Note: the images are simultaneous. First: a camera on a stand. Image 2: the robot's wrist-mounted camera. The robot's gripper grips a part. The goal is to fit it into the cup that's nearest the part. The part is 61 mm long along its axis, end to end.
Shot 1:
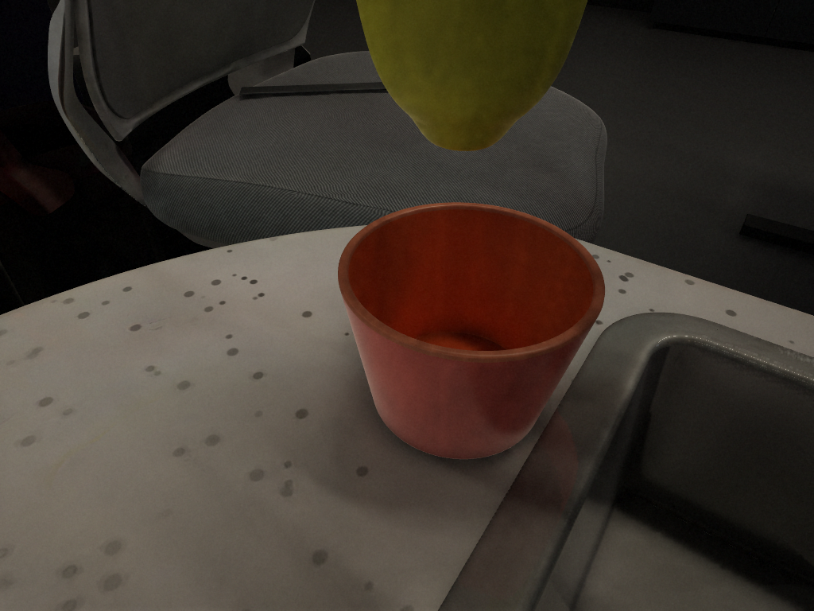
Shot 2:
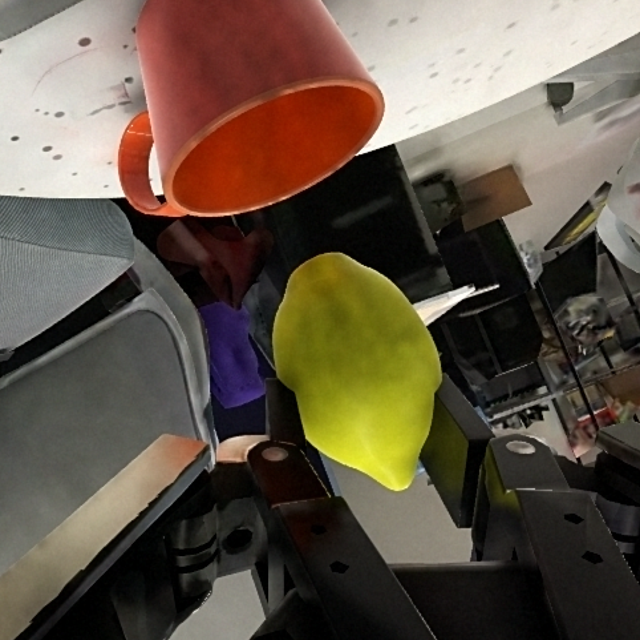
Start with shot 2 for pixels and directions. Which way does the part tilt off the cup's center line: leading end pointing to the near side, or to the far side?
near side
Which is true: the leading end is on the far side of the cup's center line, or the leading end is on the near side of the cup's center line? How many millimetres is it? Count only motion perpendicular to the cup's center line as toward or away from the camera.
3.9 mm to the far side
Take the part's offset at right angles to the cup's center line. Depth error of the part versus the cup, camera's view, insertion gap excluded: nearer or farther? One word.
farther
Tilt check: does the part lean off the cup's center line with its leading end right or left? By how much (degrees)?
0.9 degrees right
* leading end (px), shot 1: (463, 145)
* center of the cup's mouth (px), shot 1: (469, 264)
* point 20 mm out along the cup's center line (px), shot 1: (478, 180)
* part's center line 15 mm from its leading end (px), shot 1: (466, 60)
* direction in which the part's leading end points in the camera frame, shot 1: [0.03, 0.80, 0.59]
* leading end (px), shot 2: (314, 258)
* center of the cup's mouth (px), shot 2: (274, 158)
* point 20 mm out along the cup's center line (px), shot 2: (303, 231)
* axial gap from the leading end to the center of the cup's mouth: 26.3 mm
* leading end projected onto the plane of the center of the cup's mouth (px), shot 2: (278, 164)
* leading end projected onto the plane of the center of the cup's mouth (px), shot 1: (453, 259)
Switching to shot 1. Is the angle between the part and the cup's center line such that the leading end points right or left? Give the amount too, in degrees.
3.2 degrees right
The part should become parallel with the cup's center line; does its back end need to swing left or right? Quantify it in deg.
3.2 degrees right
